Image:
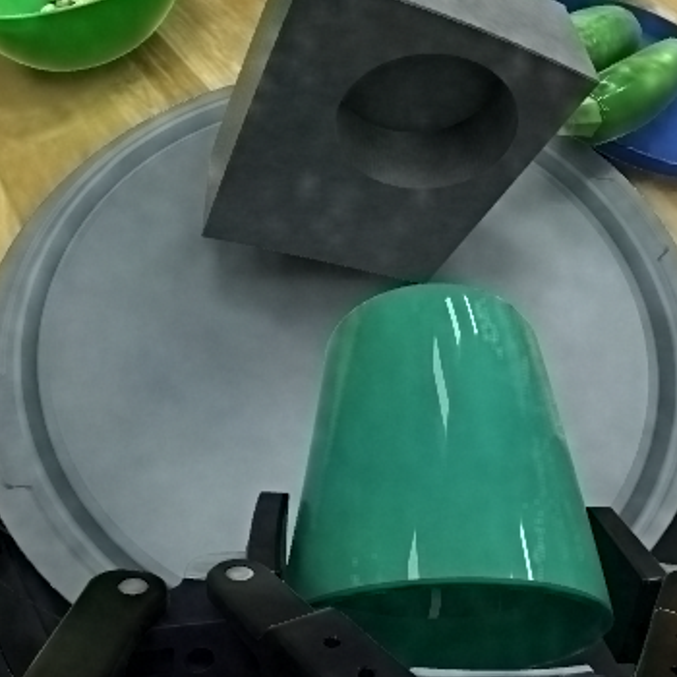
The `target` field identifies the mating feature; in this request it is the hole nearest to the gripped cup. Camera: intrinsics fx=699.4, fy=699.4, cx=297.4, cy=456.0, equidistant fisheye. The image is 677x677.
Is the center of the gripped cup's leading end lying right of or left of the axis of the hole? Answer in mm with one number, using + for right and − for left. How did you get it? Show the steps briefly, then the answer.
Leading end at (433, 348), hole at (427, 126)
Gap along the axis ≈ 94.1 mm
Pushed straight in, it lands at (405, 121)
Its miss has a component of 20.6 px left
Scale that way ≈ 2.82 px/mm
Offset = 20.6 / 2.82 = 7.3 mm
Answer: -7.3
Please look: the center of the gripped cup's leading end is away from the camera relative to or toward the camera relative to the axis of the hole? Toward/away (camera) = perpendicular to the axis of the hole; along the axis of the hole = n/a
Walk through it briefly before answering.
Leading end at (433, 348), hole at (427, 126)
Gap along the axis ≈ 94.1 mm
Pushed straight in, it lands at (405, 121)
Its miss has a component of 7.4 px toward the camera
Scale that way ≈ 2.06 px/mm
Offset = 7.4 / 2.06 = 3.6 mm
Answer: Toward
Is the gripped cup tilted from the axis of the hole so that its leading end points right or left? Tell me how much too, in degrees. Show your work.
Leading end at (433, 348)
50 mm back along its center line: (440, 513)
If it were straight, that would be at (448, 523)
The difference has a component of 6.5 px left
At about 4.08 px/mm, that's 6.5 / 4.08 = 1.6 mm
Its tail end leans asin(1.6 / 50) = 2° that way, so its leading end points right
Answer: Right, 2°
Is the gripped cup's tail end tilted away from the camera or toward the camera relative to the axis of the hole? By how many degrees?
Toward, 8°
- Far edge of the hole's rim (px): (435, 187)
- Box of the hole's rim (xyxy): [335, 53, 518, 188]
